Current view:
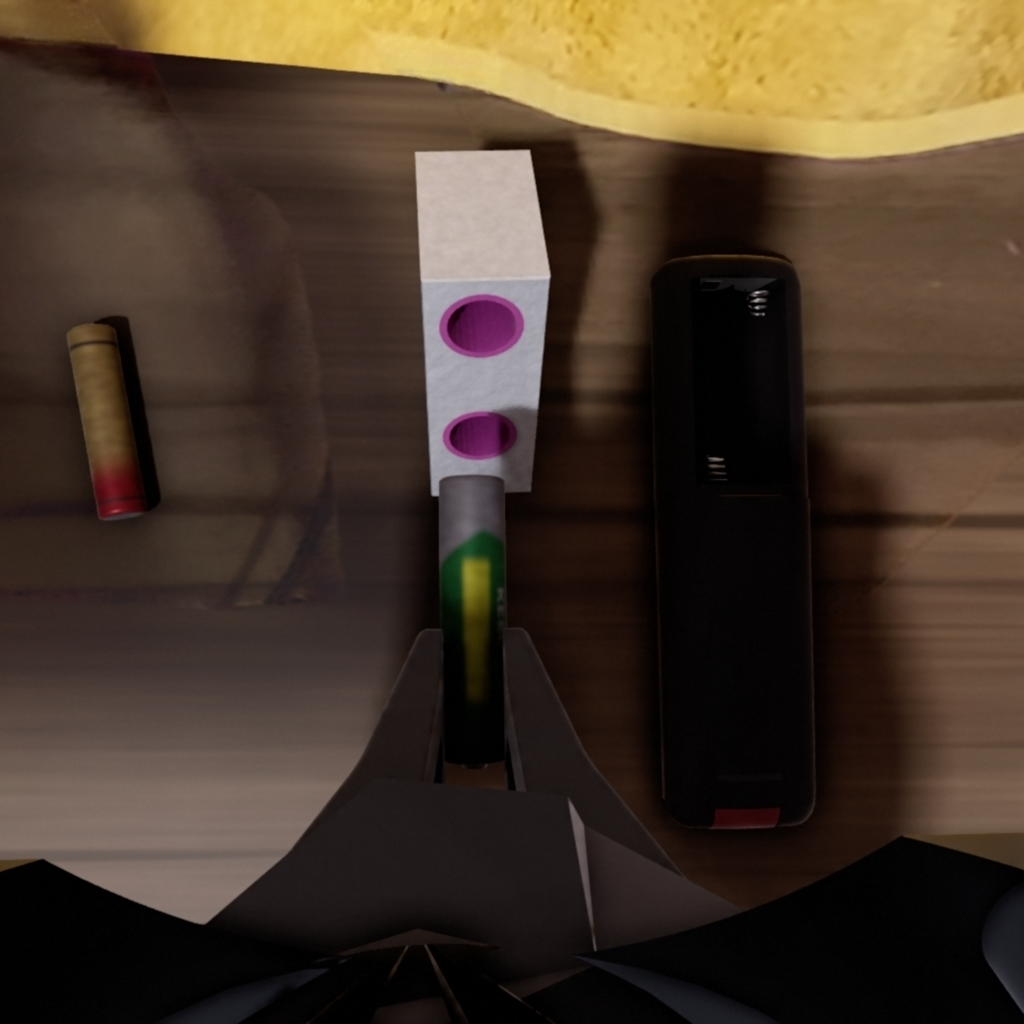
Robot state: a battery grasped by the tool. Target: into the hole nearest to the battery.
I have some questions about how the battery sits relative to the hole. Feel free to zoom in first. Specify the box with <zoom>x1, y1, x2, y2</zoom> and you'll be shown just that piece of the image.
<zoom>190, 150, 760, 720</zoom>
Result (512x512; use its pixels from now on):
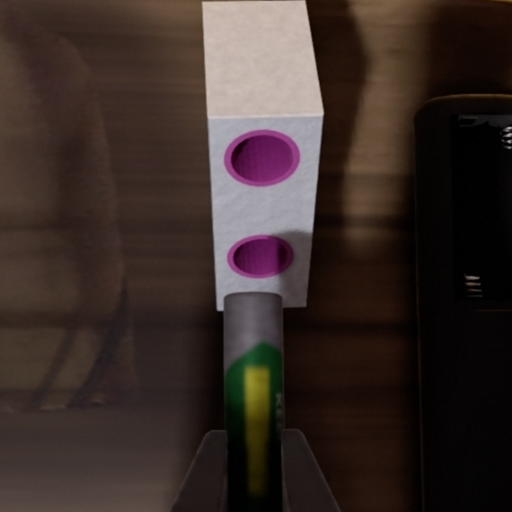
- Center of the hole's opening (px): [262, 159]
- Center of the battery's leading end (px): [252, 294]
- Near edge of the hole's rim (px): [260, 135]
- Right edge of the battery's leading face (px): [282, 293]
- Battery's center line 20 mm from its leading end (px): [254, 409]
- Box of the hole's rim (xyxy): [230, 135, 293, 181]
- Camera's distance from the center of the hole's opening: 16.3 cm
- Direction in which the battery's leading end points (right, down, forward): [-0.02, -1.00, 0.09]
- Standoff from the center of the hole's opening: 0.028 m
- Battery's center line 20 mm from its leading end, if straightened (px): [260, 392]
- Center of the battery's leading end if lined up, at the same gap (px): [273, 274]
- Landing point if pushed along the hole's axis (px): [244, 180]

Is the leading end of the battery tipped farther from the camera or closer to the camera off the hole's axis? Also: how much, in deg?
31° closer

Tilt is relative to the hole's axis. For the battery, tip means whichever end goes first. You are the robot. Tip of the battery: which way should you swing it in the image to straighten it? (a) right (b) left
b

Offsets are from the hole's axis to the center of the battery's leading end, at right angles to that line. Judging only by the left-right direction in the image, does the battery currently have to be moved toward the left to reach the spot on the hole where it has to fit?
No

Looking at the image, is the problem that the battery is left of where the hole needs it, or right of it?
It's left of it.

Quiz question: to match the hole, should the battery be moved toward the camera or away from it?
Toward it

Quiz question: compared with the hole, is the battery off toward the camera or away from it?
Away from it
